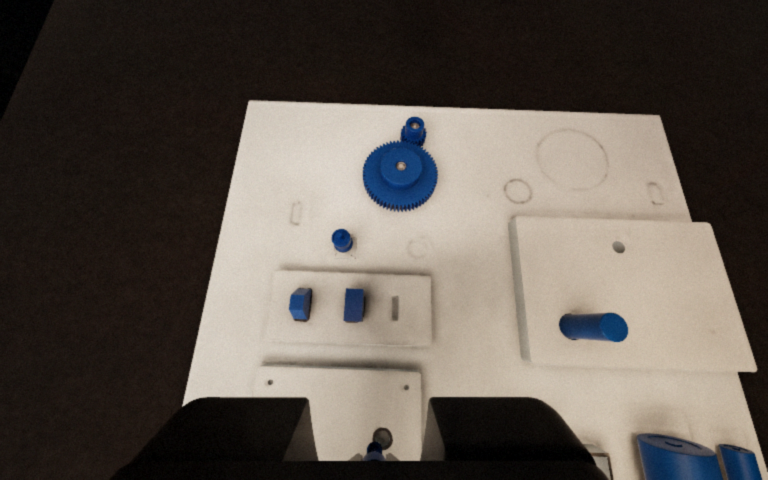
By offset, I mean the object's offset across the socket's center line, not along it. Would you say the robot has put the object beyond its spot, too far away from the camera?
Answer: No
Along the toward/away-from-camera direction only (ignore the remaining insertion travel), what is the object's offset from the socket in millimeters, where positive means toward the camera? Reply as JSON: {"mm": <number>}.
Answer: {"mm": 6}
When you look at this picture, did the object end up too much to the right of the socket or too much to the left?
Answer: left
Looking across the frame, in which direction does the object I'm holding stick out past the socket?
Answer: To the left.
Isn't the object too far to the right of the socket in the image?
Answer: No
